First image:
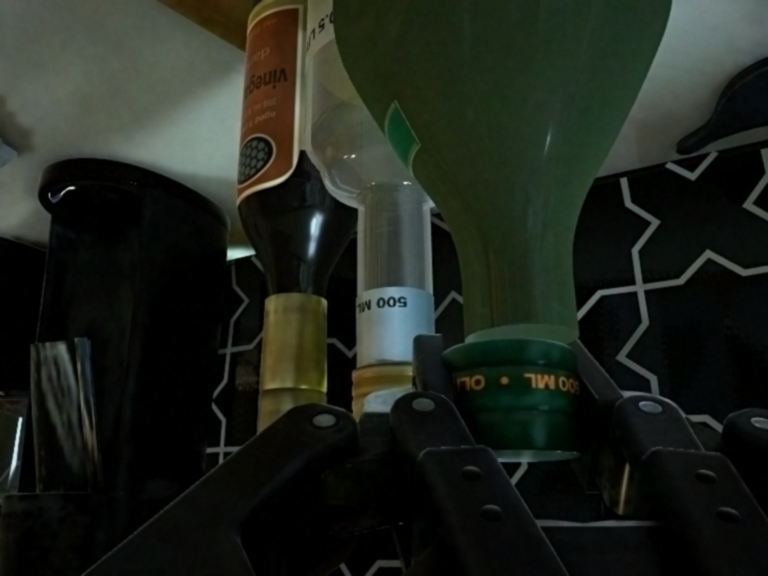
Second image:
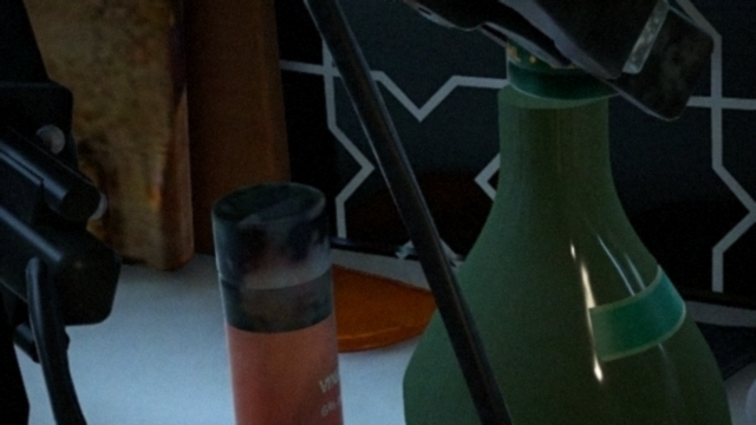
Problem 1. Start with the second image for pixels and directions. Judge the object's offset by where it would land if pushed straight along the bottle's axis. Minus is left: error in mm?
5.4 mm
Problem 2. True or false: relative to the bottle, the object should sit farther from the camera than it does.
False
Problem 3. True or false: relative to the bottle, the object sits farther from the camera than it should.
True
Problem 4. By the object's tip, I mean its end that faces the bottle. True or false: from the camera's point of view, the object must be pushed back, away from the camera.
False
